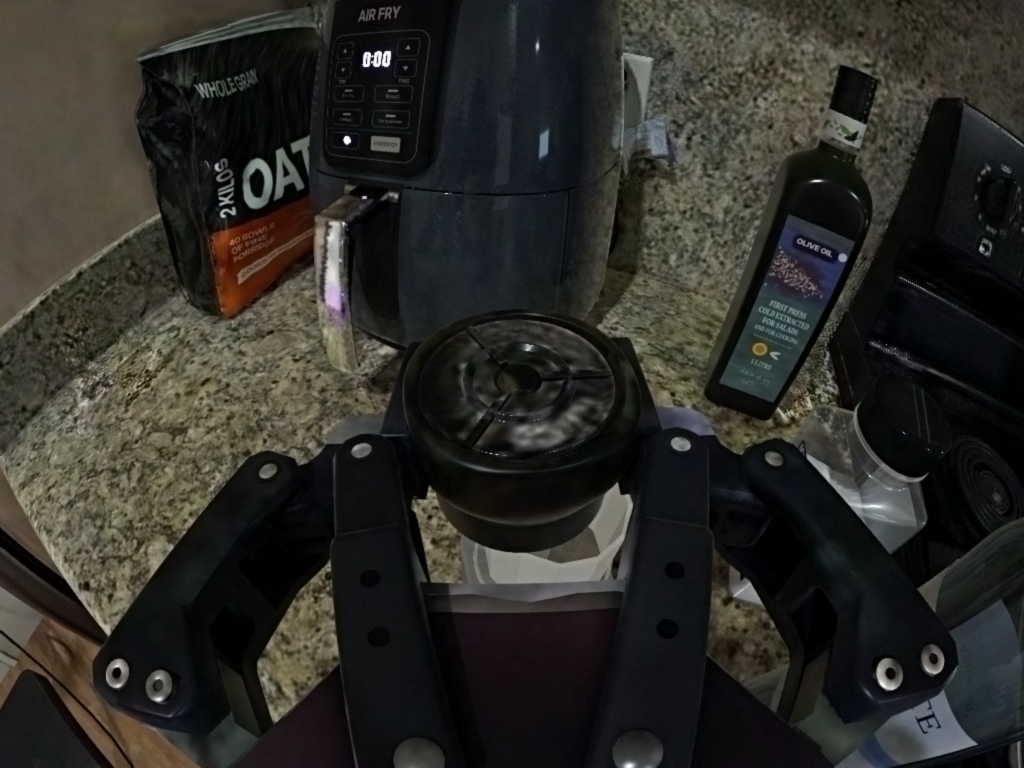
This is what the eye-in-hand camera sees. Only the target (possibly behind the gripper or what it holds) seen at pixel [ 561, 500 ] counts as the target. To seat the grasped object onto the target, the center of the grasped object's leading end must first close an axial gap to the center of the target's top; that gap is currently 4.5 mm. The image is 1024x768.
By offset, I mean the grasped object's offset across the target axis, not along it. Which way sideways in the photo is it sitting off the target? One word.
left
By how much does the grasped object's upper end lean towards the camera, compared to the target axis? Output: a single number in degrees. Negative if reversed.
1
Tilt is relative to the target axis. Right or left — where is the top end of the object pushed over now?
It is pushed over to the left.
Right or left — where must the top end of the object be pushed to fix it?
It must be pushed to the right.
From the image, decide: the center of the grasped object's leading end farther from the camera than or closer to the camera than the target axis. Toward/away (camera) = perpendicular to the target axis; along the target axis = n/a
farther
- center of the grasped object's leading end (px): (519, 478)
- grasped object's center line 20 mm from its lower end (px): (519, 432)
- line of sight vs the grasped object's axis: 33°
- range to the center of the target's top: 13.0 cm
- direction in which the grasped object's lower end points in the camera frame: [0.02, 0.71, 0.70]
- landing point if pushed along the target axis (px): (518, 487)
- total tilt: 5°
